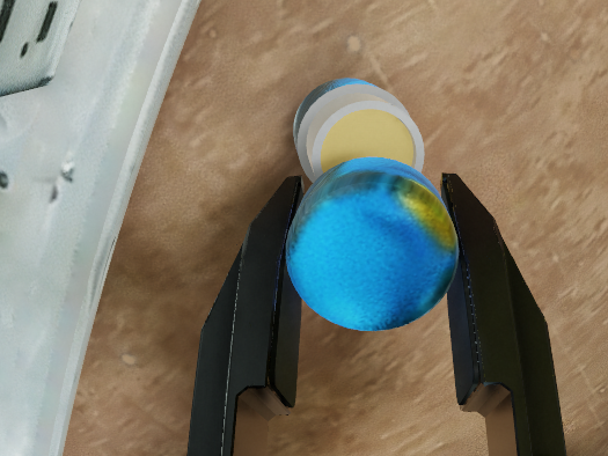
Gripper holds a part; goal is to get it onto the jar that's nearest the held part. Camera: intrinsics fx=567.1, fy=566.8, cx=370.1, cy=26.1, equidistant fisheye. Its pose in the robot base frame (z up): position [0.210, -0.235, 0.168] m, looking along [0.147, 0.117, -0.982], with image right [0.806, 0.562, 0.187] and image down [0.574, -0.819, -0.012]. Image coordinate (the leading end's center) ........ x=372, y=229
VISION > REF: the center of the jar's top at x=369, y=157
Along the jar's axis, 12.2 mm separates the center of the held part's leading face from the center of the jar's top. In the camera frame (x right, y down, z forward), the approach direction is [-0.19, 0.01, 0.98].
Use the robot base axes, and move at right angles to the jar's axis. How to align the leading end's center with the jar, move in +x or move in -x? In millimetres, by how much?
6.5 mm -x

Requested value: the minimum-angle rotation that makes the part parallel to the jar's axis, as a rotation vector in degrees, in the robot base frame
[-5, 10, 0]

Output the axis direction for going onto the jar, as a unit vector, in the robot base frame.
[0.00, 0.00, -1.00]

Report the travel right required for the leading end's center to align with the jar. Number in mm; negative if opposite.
1.6

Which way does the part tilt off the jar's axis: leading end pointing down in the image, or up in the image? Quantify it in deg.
1 degree down

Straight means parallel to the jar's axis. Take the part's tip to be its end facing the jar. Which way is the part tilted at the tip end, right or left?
Right

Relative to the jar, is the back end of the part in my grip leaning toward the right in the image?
No

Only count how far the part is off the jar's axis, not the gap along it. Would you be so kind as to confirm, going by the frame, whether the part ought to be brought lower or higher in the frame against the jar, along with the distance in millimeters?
Higher, 13.8 mm

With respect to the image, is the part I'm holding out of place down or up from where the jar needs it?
down

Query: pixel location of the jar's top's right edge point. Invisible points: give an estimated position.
x=425, y=154

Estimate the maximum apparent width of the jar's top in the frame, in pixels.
115

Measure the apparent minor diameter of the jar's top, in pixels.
109

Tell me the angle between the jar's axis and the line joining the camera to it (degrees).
16

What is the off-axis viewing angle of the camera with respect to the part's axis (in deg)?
19

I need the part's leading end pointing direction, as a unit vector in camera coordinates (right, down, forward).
[0.00, 0.03, 1.00]

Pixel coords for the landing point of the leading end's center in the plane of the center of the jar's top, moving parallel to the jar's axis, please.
x=362, y=212

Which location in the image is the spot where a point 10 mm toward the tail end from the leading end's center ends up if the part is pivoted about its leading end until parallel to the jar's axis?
x=381, y=245
